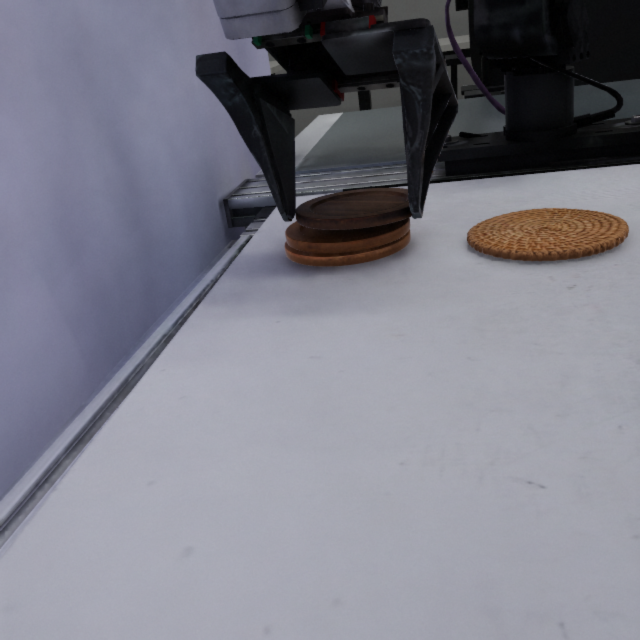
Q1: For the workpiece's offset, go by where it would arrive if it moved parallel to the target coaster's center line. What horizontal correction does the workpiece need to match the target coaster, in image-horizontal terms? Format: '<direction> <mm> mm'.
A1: left 10.2 mm
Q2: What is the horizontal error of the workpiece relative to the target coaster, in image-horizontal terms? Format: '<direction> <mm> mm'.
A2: right 10.2 mm
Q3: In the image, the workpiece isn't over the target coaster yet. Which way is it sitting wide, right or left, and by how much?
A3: Right, 10.2 mm
